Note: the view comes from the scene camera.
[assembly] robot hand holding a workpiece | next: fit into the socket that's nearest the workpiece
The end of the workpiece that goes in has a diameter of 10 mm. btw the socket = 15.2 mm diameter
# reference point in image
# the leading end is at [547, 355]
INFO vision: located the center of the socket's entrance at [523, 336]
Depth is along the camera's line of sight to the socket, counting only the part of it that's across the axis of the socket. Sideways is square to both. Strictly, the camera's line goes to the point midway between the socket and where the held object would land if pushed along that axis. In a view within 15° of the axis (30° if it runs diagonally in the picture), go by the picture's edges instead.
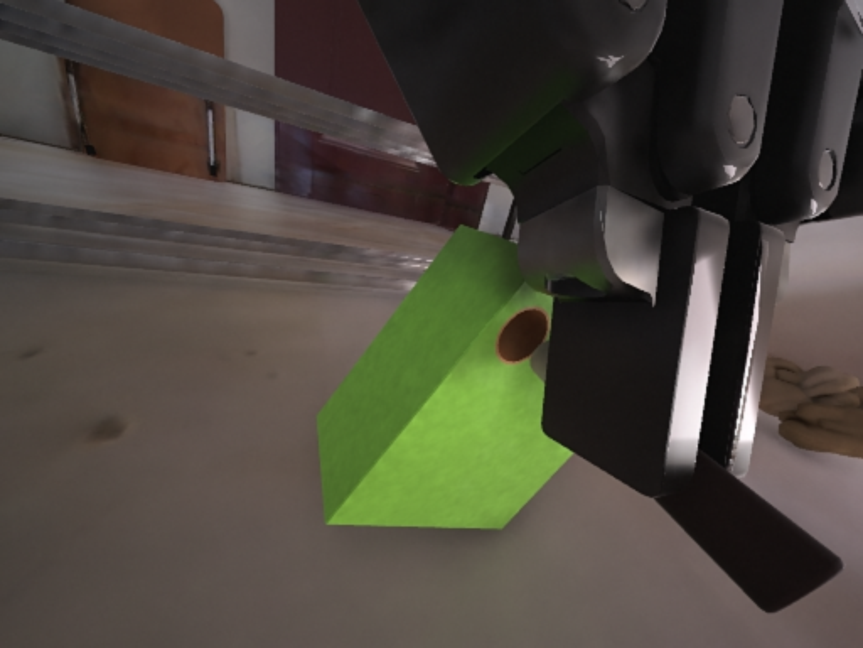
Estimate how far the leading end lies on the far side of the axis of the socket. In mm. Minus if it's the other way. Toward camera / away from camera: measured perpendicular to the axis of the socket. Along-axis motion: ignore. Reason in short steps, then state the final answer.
Leading end at [547, 355], socket at [523, 336]
Gap along the axis ≈ 6.8 mm
Pushed straight in, it lands at [528, 341]
Its miss has a component of 6.7 px farther from the camera
Scale that way ≈ 2.49 px/mm
Offset = 6.7 / 2.49 = 2.7 mm
So: 2.7
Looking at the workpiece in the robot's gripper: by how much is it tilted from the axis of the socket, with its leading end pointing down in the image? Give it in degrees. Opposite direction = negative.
-5
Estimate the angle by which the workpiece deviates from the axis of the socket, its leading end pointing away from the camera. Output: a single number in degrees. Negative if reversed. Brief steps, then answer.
If it were straight, the workpiece would be seen about 57° from end-on
It's seen about 52° from end-on
Its back end leans 57 - 52 = 5° closer to the camera, so its leading end points farther from the camera
So: 5
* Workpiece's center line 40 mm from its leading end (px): [750, 544]
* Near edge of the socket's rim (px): [506, 324]
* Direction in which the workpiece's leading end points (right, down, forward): [-0.27, -0.48, 0.84]
